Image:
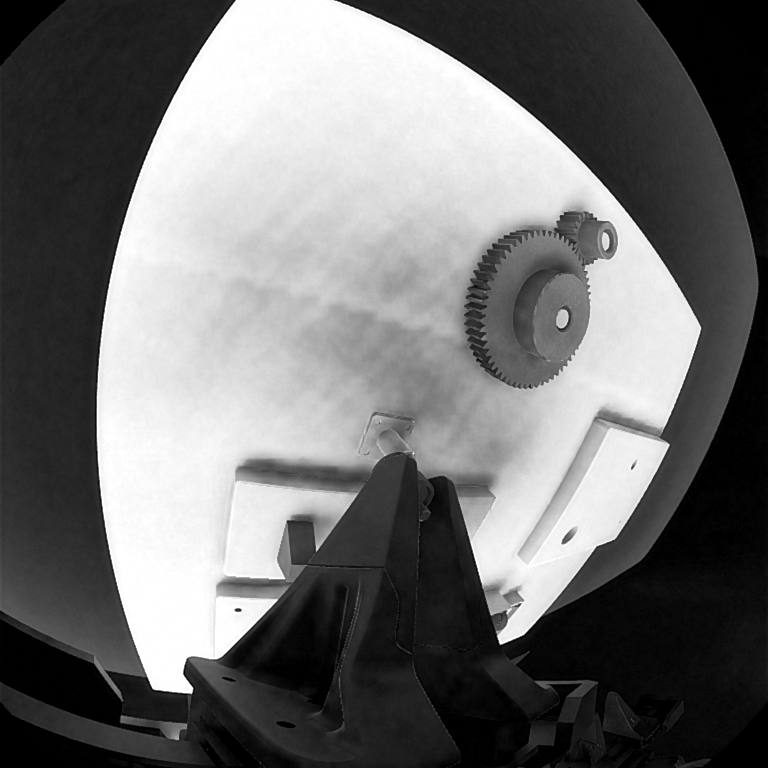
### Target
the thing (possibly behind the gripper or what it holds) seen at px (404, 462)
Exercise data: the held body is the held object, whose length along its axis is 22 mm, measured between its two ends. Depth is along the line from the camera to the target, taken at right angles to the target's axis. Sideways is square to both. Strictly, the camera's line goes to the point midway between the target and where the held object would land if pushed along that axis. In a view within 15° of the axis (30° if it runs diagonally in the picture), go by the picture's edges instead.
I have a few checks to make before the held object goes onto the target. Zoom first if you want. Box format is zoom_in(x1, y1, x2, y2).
zoom_in(320, 430, 440, 550)
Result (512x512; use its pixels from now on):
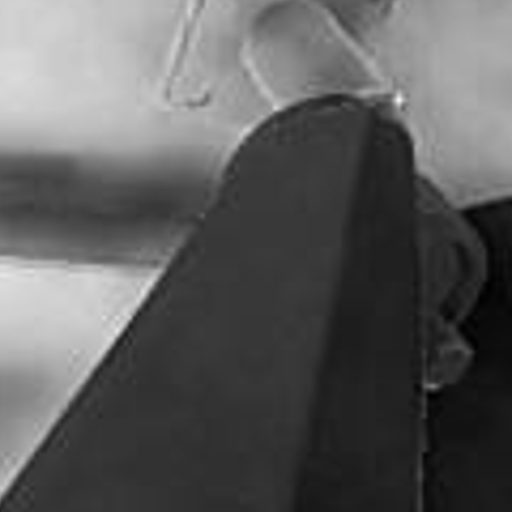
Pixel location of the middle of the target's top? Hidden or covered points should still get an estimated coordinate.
(361, 136)
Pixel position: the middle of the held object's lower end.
(310, 175)
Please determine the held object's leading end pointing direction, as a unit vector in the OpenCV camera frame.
[-0.36, -0.35, 0.86]
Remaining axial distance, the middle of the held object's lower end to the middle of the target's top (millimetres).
3.1 mm
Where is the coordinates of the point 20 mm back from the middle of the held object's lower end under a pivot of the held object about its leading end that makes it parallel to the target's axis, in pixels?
(431, 346)
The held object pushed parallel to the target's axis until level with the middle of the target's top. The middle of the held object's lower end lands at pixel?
(294, 152)
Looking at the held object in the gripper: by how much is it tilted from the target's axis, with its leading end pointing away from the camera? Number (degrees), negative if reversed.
0
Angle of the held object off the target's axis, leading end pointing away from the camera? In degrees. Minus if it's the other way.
0
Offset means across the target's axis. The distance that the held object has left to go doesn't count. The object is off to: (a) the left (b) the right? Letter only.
a
